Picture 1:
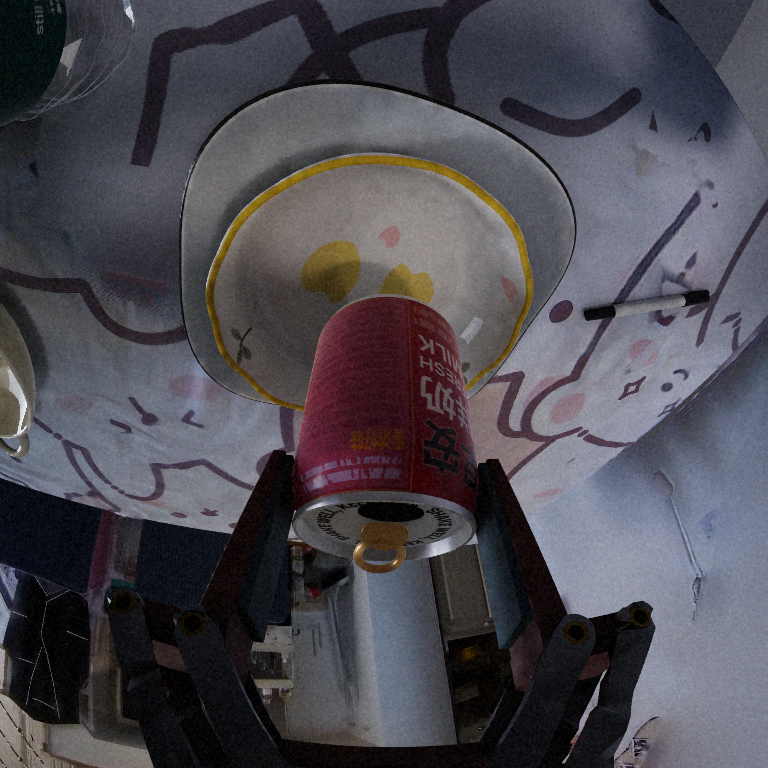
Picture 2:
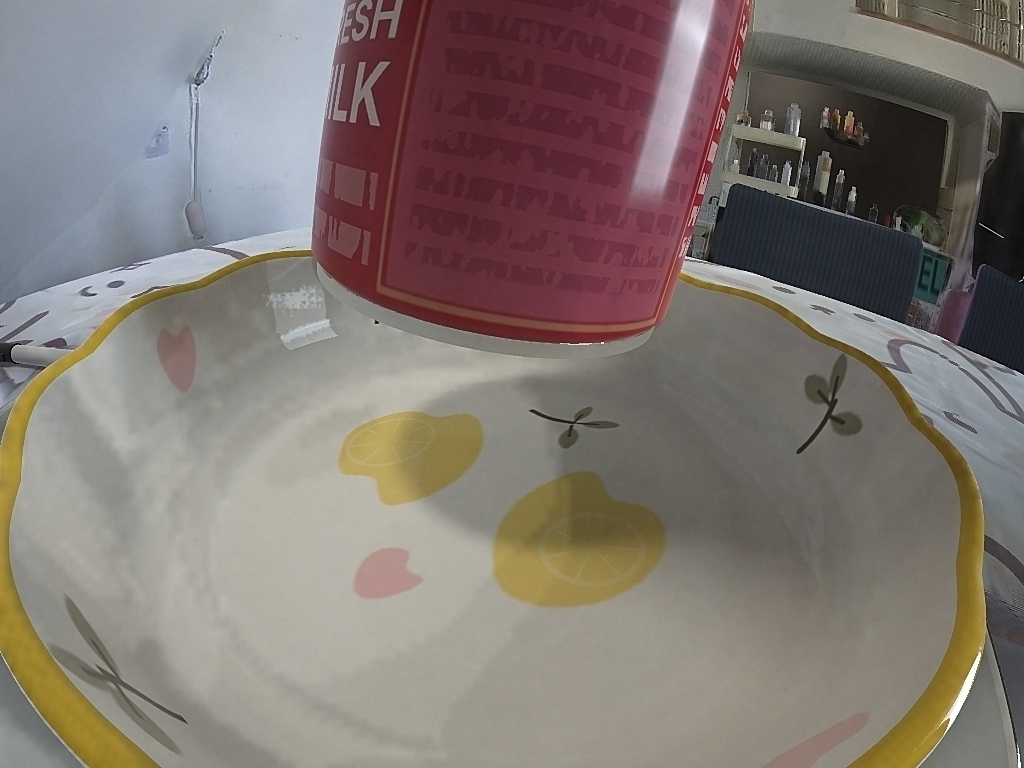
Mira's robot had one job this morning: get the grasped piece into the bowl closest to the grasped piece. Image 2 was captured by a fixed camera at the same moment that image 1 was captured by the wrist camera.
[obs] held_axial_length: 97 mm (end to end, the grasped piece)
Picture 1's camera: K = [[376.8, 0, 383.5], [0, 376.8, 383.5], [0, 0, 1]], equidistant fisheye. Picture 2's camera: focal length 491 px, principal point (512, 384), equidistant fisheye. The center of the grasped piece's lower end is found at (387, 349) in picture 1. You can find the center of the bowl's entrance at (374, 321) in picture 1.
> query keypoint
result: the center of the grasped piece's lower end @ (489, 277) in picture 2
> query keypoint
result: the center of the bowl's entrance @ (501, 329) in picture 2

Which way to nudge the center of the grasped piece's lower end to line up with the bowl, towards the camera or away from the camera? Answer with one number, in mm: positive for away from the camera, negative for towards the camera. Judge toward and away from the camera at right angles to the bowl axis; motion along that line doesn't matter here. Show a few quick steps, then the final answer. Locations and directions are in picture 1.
Picture 1: leading end at (387, 349), bowl at (374, 321)
Picture 2: leading end at (489, 277), bowl at (501, 329)
Let g be the gap along the axis, d the offset away from picture 1's camera, and s the offset to the right in picture 1
s ≈ 4.2 mm
In picture 1 it looks 14.0 mm out along the axis: 0.64 g + 0.77 d - 0.01 s = 14.0
In picture 2 it looks 9.5 mm out along the axis: 0.94 g + 0.35 d + 0.03 s = 9.5
Solving: g = 4.6 mm, d = 14.4 mm
So: -14.4

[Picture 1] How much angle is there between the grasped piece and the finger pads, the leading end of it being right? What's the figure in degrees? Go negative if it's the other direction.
0

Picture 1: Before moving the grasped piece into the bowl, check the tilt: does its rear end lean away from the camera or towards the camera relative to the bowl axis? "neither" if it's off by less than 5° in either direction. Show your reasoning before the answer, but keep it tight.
If it were straight, the grasped piece would be seen about 44° from end-on
It's seen about 42° from end-on
Its rear end leans 44 - 42 = 2° towards the camera, so its leading end points away from the camera
So: neither

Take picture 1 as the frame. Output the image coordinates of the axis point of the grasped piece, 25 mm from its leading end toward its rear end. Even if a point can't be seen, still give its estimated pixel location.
(387, 389)

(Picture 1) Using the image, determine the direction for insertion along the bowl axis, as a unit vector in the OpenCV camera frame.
[-0.10, -0.75, 0.65]

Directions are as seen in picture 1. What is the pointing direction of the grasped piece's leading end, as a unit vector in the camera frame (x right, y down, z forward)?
[0.02, -0.73, 0.68]

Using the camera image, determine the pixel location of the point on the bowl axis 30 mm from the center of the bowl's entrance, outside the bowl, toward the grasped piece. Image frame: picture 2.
(518, 137)

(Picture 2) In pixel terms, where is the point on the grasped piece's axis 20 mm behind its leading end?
(511, 170)

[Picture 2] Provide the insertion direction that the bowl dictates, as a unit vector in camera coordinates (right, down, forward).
[-0.09, 0.89, 0.45]

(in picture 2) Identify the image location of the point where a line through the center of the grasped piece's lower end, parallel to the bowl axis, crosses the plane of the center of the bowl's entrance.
(487, 301)

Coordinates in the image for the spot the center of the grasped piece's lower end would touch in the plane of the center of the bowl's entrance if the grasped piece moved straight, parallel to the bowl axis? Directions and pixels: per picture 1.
(386, 342)
